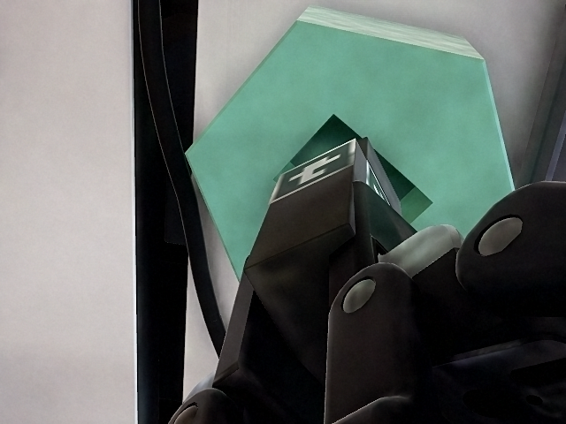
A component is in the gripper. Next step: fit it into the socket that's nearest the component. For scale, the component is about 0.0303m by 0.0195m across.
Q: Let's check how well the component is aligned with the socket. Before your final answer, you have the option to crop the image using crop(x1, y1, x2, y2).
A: crop(180, 40, 450, 310)
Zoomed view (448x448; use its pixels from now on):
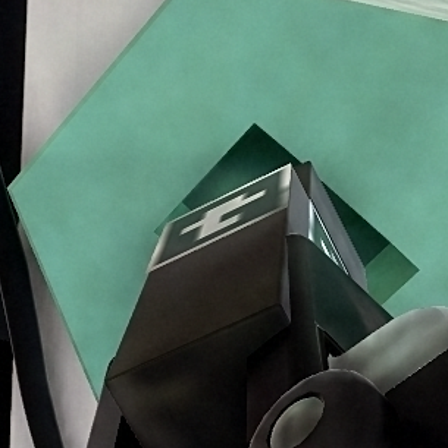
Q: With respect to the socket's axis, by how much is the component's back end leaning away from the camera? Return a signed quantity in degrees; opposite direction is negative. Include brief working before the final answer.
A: If it were straight, the component would be seen about 21° from end-on
It's seen about 19° from end-on
Its back end leans 21 - 19 = 2° toward the camera, so its leading end points away from the camera
Answer: -2
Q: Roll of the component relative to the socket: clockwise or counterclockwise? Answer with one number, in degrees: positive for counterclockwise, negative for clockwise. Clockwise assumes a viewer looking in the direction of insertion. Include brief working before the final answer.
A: Across its leading end, its midline runs from [225, 267] to [338, 215]
Matched to the socket, that would run from [239, 283] to [325, 198]
So it's rolled about 21° clockwise
Answer: -21
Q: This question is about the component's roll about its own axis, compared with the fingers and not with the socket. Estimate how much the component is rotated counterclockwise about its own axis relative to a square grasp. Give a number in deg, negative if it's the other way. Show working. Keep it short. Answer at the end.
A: Across its leading end, its midline runs from [225, 267] to [338, 215]
Square in the fingers, that would run from [234, 279] to [330, 203]
So it's rolled about 14° clockwise
Answer: -14
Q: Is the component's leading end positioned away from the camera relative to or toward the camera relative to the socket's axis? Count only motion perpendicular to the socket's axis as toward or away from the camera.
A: Toward
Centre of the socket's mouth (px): [285, 250]
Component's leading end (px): [281, 241]
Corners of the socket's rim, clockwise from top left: [255, 121], [421, 269], [312, 368], [151, 231]
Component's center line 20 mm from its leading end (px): [276, 290]
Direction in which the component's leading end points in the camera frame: [0.13, -0.37, 0.92]
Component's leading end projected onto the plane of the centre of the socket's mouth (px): [281, 235]
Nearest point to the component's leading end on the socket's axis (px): [284, 257]
